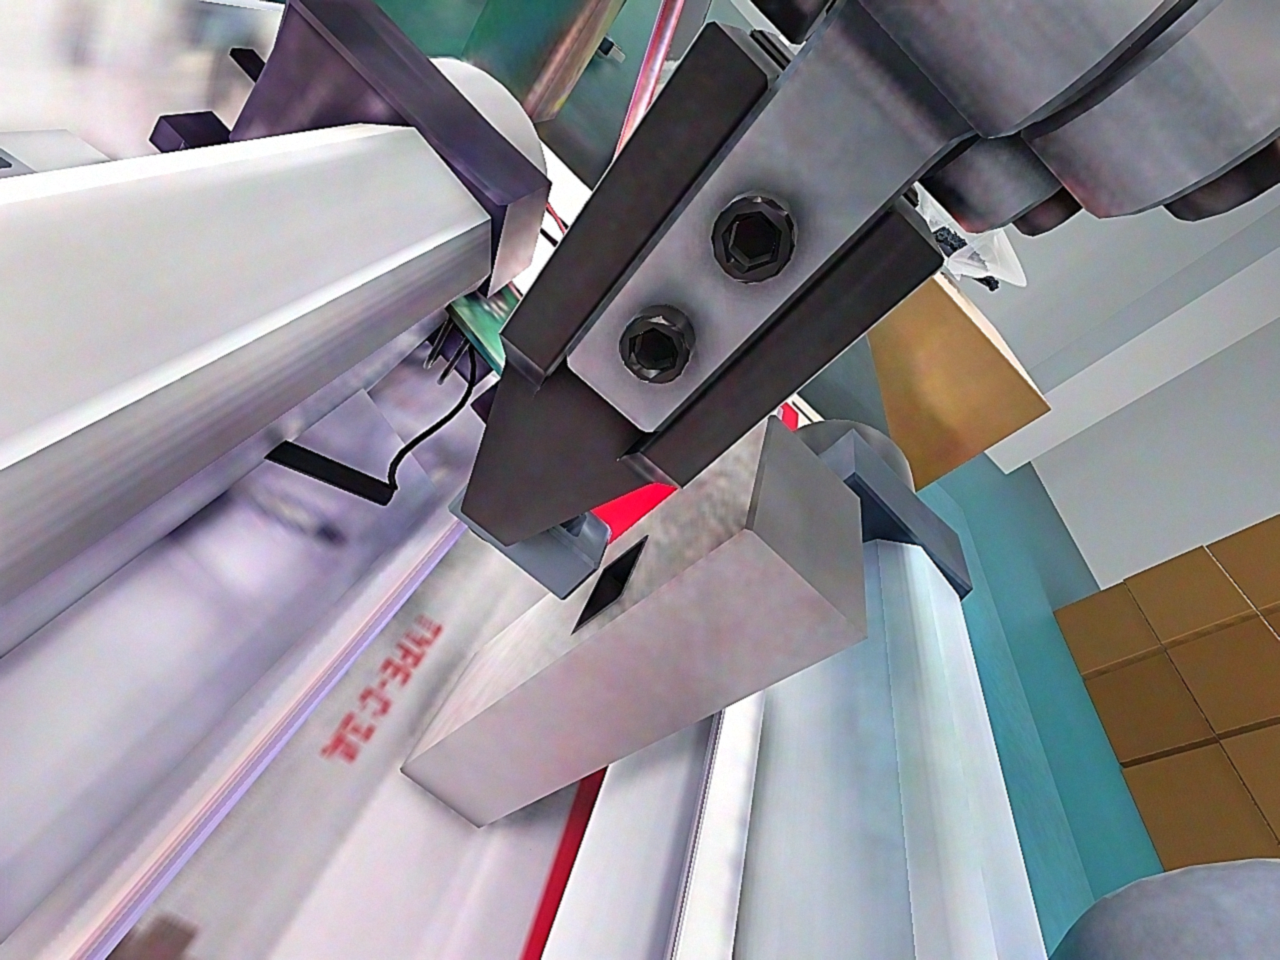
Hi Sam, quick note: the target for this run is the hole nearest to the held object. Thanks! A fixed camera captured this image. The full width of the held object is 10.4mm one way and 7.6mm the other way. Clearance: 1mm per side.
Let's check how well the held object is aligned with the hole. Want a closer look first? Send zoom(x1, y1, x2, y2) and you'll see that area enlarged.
zoom(500, 480, 670, 650)
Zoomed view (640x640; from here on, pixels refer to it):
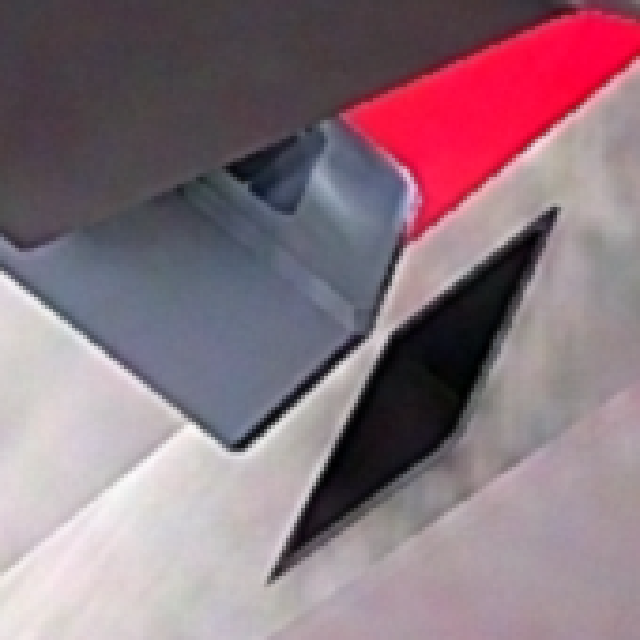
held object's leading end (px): (340,317)
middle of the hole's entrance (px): (420,385)
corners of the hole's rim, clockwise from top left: (393,340), (547,220), (451,439), (285,560)
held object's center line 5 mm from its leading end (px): (235,231)
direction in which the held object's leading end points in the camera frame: [0.74, 0.64, 0.19]
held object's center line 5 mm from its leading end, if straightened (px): (237,229)
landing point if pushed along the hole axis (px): (418,384)
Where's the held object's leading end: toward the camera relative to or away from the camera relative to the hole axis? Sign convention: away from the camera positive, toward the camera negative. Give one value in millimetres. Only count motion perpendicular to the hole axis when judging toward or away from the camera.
0.3
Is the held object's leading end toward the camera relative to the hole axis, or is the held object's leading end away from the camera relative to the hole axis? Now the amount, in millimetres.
away, 0.3 mm
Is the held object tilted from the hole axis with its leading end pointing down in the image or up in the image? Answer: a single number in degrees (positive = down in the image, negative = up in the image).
-1
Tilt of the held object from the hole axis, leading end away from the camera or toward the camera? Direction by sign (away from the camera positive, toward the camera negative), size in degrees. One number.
0
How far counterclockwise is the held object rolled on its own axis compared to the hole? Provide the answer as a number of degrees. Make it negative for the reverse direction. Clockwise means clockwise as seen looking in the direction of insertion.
9
